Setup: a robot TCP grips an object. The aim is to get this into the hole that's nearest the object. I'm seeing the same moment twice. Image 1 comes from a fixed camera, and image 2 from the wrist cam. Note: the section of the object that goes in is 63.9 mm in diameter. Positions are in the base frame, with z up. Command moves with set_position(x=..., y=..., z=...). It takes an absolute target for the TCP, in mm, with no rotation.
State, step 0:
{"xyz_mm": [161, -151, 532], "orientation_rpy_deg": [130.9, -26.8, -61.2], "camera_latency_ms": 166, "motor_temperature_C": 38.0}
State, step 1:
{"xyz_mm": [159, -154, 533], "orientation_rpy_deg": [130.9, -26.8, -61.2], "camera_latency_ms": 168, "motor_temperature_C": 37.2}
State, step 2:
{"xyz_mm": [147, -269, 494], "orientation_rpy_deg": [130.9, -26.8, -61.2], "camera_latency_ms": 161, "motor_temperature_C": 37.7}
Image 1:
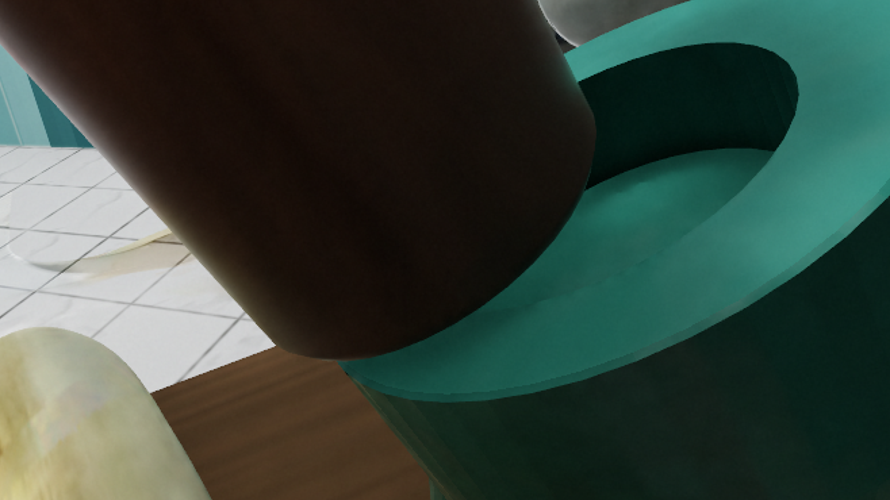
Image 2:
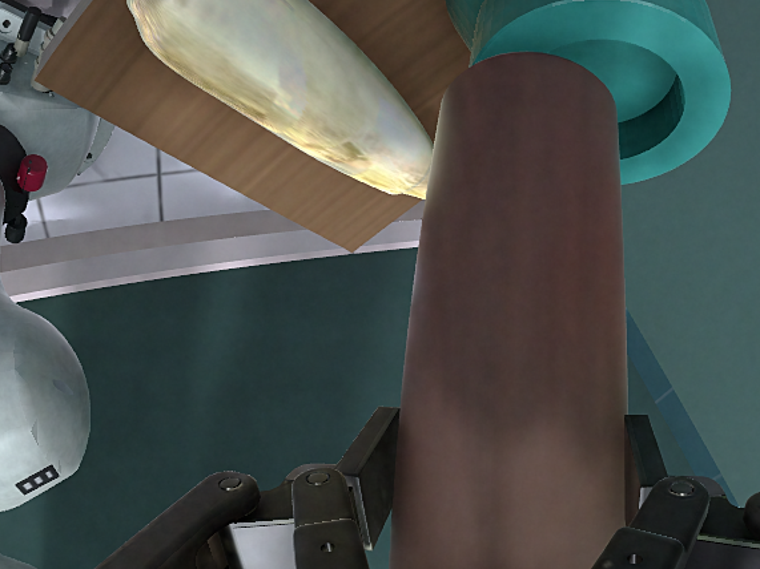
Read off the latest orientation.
[130.9, -26.8, -61.2]
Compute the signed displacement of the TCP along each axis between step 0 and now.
[-14, -118, -38]
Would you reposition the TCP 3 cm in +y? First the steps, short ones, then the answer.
Now at [147, -269, 494]
Move by [0, 30, 0]
x: 147 + 0 = 147
y: -269 + 30 = -239
z: 494 + 0 = 494
So: set_position(x=147, y=-239, z=494)
